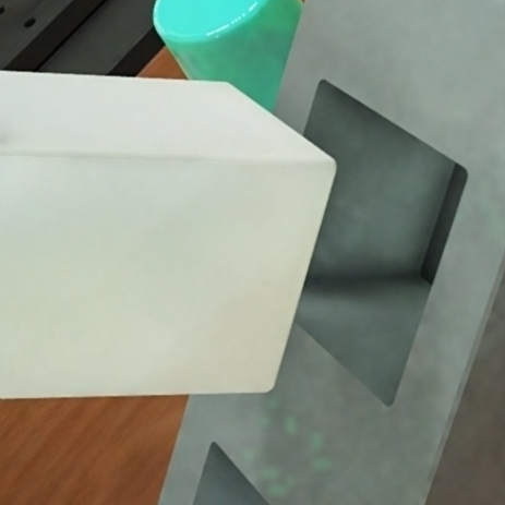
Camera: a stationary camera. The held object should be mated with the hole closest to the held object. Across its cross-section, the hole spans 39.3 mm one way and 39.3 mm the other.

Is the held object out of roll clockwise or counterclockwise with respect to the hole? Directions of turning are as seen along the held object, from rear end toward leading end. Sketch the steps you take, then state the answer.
Across its leading end, its midline runs from [220, 334] to [280, 118]
Matched to the hole, that would run from [218, 333] to [282, 119]
So it's rolled about 2° counterclockwise
Final answer: Counterclockwise
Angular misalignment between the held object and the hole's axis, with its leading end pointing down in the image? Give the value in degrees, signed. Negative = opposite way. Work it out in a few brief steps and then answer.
Leading end at [249, 228]
30 mm back along its center line: [36, 225]
If it were straight, that would be at [43, 233]
The difference has a component of 8.5 px up in the image
At about 7.95 px/mm, that's 8.5 / 7.95 = 1.1 mm
Its rear end leans asin(1.1 / 30) = 2° that way, so its leading end points down in the image
Final answer: 2
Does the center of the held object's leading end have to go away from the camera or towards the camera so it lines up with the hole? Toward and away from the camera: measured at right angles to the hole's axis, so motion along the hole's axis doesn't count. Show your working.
Leading end at [249, 228], hole at [353, 234]
Gap along the axis ≈ 17.9 mm
Pushed straight in, it lands at [346, 225]
Its miss has a component of 7.0 px away from the camera
Scale that way ≈ 3.97 px/mm
Offset = 7.0 / 3.97 = 1.8 mm
Final answer: Towards
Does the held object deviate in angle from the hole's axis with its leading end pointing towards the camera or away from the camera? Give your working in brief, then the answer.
If it were straight, the held object would be seen about 57° from end-on
It's seen about 60° from end-on
Its rear end leans 60 - 57 = 3° away from the camera, so its leading end points towards the camera
Final answer: Towards
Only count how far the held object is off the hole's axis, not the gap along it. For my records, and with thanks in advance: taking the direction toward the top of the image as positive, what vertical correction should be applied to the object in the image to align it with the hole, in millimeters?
-1.4 mm
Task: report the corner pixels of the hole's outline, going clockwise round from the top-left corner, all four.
[320, 76], [470, 170], [391, 410], [257, 287]
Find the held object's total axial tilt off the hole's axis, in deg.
4 deg
